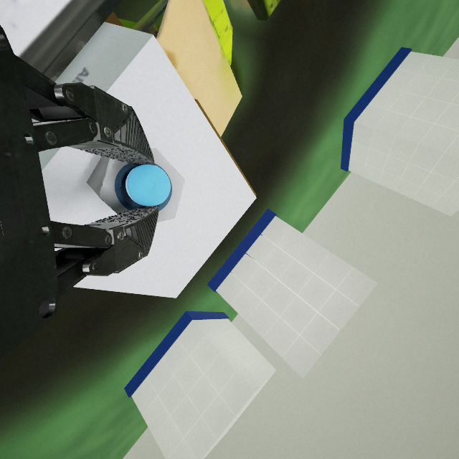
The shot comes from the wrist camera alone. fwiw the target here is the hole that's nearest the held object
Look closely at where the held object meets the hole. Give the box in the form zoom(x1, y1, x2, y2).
zoom(90, 130, 190, 230)
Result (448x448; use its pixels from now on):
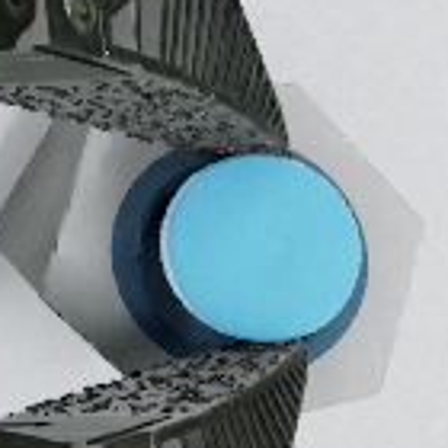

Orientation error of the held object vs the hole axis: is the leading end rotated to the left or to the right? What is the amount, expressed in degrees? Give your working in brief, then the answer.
Leading end at (258, 250)
10 mm back along its center line: (264, 249)
If it were straight, that would be at (261, 240)
The difference has a component of 3.1 px to the right
At about 5.93 px/mm, that's 3.1 / 5.93 = 0.5 mm
Its tail end leans asin(0.5 / 10) = 3° that way, so its leading end points to the left
Answer: Left, 3 deg

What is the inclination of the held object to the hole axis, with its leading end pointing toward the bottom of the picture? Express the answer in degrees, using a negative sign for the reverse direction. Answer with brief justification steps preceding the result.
Leading end at (258, 250)
10 mm back along its center line: (264, 249)
If it were straight, that would be at (261, 240)
The difference has a component of 8.6 px toward the bottom of the picture
At about 5.61 px/mm, that's 8.6 / 5.61 = 1.5 mm
Its tail end leans asin(1.5 / 10) = 9° that way, so its leading end points toward the top of the picture
Answer: -9

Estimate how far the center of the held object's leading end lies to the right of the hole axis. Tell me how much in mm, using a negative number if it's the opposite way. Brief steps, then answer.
Leading end at (258, 250), hole at (245, 257)
Gap along the axis ≈ 9.9 mm
Pushed straight in, it lands at (255, 258)
Its miss has a component of 10.4 px to the right
Scale that way ≈ 5.43 px/mm
Offset = 10.4 / 5.43 = 1.9 mm
Answer: 1.9

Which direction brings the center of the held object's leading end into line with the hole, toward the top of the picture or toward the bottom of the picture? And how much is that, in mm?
Up, 0.1 mm

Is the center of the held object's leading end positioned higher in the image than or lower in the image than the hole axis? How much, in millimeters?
Lower, 0.1 mm

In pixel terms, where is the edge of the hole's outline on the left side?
(135, 251)

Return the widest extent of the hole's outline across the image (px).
214 px

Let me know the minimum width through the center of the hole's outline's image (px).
195 px

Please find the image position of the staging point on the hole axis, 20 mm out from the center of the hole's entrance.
(249, 239)

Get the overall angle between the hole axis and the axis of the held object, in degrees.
9 deg
